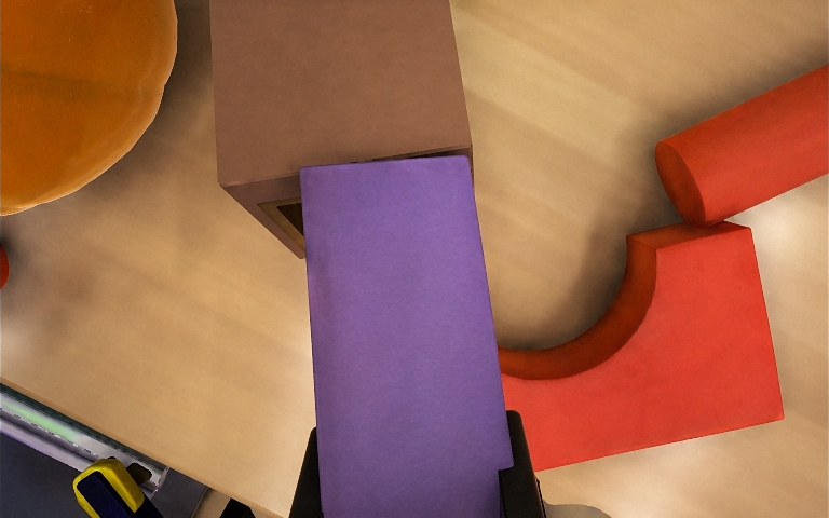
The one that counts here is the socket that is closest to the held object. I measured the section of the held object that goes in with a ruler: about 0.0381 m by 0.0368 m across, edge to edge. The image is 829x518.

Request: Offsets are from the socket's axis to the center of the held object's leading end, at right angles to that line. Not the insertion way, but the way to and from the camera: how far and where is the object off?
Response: 25 mm too close to the camera
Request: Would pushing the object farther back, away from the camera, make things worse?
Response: No
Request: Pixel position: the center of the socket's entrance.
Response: [362, 219]
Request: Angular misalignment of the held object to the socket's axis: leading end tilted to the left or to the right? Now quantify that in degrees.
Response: 0 degrees
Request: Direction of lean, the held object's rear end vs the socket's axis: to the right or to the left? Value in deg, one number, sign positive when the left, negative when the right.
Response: 0
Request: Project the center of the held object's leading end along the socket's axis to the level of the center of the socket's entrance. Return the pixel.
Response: [380, 182]
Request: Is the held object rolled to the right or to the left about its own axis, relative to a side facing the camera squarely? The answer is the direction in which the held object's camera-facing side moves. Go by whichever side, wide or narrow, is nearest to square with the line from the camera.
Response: Right
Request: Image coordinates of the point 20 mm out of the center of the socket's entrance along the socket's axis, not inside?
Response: [369, 288]
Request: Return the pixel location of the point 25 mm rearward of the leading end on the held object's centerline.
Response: [393, 293]
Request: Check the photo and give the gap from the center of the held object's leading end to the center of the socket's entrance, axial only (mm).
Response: 3
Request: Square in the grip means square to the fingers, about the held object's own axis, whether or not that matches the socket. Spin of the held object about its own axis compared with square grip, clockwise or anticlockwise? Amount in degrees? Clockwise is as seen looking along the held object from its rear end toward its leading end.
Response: 9 degrees clockwise
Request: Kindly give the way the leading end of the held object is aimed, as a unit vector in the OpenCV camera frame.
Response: [-0.12, -0.95, 0.28]
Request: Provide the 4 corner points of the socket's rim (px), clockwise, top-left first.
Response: [275, 206], [421, 183], [434, 230], [314, 248]
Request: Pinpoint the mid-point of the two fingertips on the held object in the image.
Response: [418, 448]
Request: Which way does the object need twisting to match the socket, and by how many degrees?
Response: Counterclockwise, 11°
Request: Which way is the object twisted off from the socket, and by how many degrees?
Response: Clockwise, 11°
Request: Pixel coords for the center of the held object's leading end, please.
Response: [381, 193]
